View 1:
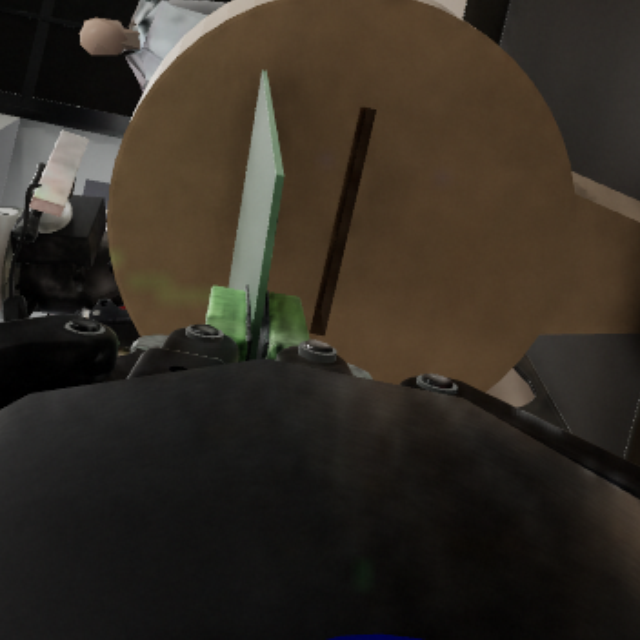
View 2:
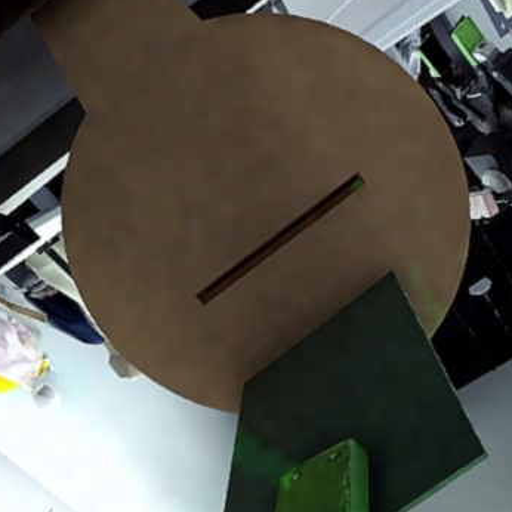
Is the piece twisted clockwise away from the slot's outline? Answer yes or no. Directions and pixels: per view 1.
No
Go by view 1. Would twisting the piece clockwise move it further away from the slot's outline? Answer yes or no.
No
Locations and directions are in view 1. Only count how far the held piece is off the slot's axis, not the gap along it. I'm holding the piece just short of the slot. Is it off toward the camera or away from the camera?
It's off toward the camera.
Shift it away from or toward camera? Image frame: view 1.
Away
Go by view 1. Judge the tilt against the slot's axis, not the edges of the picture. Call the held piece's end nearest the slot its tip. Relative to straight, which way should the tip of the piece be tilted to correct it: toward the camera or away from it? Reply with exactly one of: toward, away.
toward
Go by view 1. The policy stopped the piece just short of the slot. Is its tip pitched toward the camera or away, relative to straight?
Its tip is pitched away from the camera.
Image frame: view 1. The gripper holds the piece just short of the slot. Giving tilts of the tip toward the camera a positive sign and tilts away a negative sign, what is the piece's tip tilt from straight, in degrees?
-5.6°
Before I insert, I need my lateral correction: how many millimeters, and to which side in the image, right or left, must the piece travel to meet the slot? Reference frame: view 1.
31.2 mm, right
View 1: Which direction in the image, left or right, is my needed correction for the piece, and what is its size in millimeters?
Right, 31.2 mm
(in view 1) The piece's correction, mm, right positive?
31.2 mm
